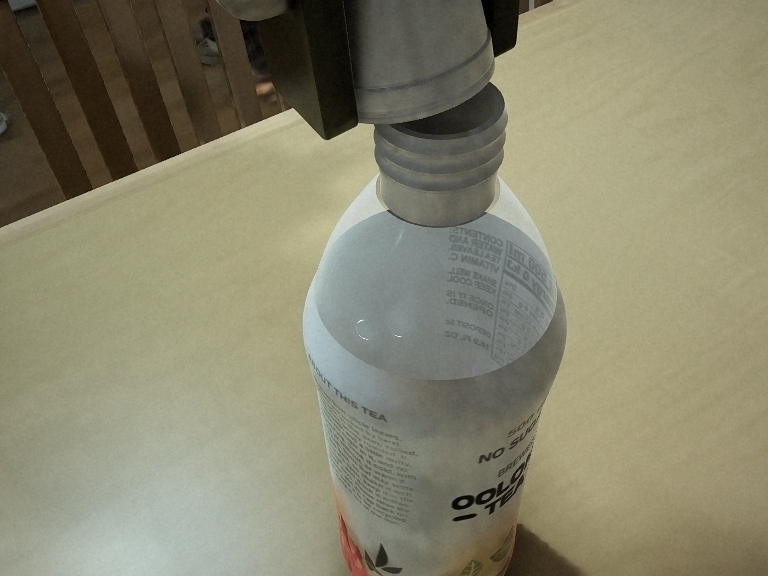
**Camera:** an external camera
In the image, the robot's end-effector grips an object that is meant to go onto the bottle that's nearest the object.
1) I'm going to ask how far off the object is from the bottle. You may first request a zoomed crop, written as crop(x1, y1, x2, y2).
crop(280, 0, 630, 350)
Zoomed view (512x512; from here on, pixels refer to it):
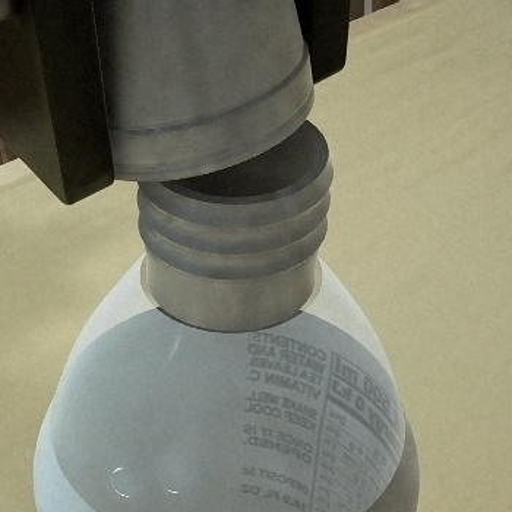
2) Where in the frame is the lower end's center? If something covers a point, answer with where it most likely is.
[190, 119]
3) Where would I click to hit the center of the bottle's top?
[234, 149]
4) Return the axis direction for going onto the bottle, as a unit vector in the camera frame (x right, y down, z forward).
[0.03, 0.68, 0.73]
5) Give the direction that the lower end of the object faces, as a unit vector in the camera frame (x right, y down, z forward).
[0.22, 0.74, 0.63]
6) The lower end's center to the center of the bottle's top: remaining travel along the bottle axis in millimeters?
4 mm
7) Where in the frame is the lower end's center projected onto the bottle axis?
[235, 125]
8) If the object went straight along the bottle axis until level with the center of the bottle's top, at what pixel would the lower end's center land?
[190, 143]
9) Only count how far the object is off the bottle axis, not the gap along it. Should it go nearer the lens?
Yes
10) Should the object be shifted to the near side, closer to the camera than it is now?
Yes
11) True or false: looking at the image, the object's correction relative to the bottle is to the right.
True
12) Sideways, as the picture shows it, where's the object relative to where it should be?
Too far left
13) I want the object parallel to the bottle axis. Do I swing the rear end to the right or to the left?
right
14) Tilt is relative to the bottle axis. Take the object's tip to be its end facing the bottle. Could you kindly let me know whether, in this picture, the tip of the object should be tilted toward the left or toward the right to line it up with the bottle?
The tip should be tilted toward the left.
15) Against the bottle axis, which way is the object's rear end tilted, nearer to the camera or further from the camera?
further
